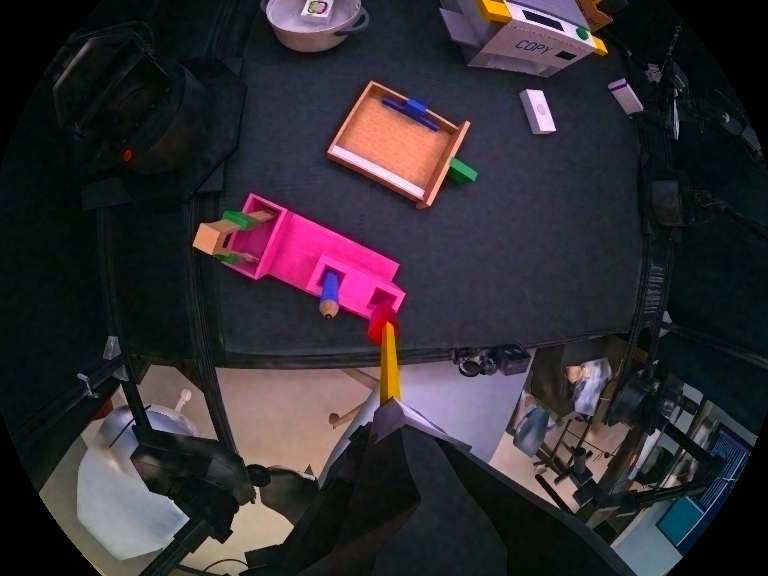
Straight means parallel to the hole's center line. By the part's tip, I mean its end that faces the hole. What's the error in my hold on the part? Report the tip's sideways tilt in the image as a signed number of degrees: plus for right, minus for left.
10°
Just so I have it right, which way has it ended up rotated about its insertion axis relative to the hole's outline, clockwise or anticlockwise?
Clockwise
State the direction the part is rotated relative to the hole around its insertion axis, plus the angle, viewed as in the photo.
clockwise, 11°
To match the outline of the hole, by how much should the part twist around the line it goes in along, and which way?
Anticlockwise, 11°.
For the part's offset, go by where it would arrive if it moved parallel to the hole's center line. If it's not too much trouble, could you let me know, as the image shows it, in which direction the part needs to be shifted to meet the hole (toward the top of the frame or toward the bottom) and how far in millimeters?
Toward the top of the frame, 5.1 mm
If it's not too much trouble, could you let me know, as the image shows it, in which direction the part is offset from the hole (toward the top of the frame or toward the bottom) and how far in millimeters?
Toward the bottom of the frame, 5.1 mm
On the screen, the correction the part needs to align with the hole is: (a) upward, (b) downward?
(a) upward
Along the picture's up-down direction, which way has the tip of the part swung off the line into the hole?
Downward
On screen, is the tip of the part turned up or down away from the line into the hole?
down
